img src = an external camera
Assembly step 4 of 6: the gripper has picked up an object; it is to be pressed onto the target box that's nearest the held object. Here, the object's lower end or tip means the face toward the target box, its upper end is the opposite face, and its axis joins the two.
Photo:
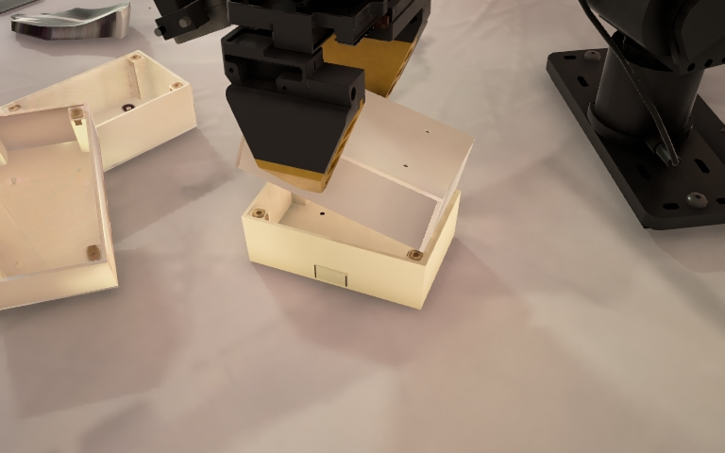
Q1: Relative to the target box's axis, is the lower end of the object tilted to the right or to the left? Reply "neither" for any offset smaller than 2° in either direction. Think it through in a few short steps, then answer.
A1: Lower end at (350, 177)
30 mm back along its center line: (364, 133)
If it were straight, that would be at (349, 132)
The difference has a component of 14.3 px to the right
At about 1.88 px/mm, that's 14.3 / 1.88 = 7.6 mm
Its upper end leans asin(7.6 / 30) = 15° that way, so its lower end points to the left
Final answer: Left

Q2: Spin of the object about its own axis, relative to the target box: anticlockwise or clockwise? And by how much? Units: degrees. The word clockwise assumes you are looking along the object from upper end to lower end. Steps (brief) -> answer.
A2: Across its lower end, its midline runs from (263, 137) to (440, 217)
Matched to the target box, that would run from (263, 137) to (440, 217)
So it's rolled about 0°
Final answer: 0°

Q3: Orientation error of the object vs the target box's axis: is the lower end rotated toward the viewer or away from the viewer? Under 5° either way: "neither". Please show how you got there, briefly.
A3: Lower end at (350, 177)
30 mm back along its center line: (364, 133)
If it were straight, that would be at (349, 132)
The difference has a component of 0.6 px away from the viewer
At about 1.1 px/mm, that's 0.6 / 1.1 = 0.5 mm
Its upper end leans asin(0.5 / 30) = 1° that way, so its lower end points toward the viewer
Final answer: neither

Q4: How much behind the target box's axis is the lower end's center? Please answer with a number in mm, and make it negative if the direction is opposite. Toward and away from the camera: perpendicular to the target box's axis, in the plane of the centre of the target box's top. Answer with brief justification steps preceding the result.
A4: Lower end at (350, 177), target box at (353, 203)
Gap along the axis ≈ 21.9 mm
Pushed straight on, it lands at (351, 206)
Its miss has a component of 3.5 px toward the viewer
Scale that way ≈ 1.13 px/mm
Offset = 3.5 / 1.13 = 3.1 mm
Final answer: -3.1

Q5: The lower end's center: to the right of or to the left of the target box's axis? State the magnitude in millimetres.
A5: Left, 1.2 mm

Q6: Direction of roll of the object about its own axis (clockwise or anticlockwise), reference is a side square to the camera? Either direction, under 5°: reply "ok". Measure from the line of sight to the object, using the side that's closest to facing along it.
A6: Clockwise

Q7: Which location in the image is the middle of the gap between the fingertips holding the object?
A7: (334, 156)

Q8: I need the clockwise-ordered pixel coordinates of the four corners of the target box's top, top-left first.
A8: (291, 149), (461, 190), (425, 266), (240, 216)

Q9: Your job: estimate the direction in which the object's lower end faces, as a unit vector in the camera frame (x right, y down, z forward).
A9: [-0.25, 0.73, 0.64]

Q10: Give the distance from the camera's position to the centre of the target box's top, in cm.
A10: 45.0 cm

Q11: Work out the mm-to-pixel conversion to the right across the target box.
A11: 1.7
